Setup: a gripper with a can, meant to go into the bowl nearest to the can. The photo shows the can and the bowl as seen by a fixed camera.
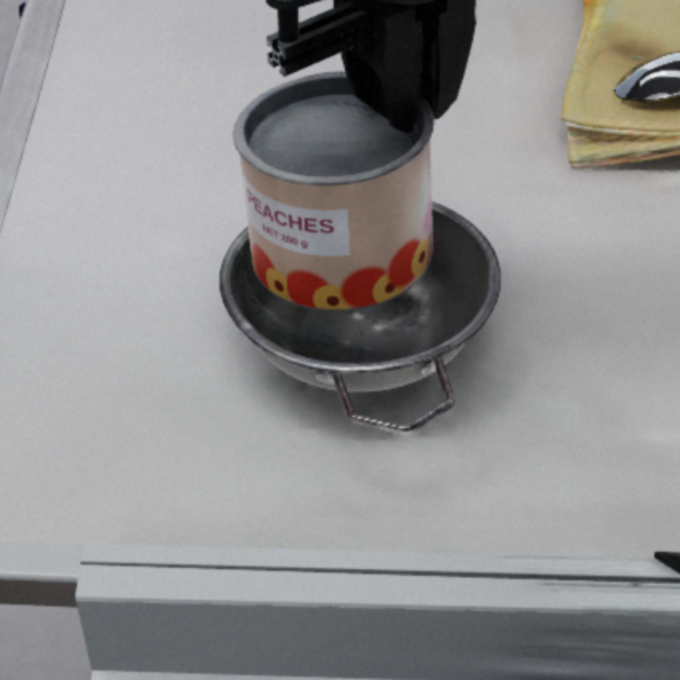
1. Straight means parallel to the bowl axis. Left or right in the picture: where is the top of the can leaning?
Left
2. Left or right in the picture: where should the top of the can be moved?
Right
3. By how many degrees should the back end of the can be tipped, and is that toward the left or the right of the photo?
2°, toward the right.
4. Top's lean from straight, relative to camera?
2° away from the camera.
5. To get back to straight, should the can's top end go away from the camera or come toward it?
Toward
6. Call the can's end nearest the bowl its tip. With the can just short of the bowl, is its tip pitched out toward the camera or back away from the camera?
Out toward the camera
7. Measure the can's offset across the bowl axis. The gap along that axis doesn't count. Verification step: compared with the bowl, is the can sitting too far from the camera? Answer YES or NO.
YES
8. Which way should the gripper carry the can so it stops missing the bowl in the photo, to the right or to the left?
It should carry it to the right.
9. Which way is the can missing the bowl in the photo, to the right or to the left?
It's missing it to the left.
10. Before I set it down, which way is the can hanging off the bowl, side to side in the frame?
Left
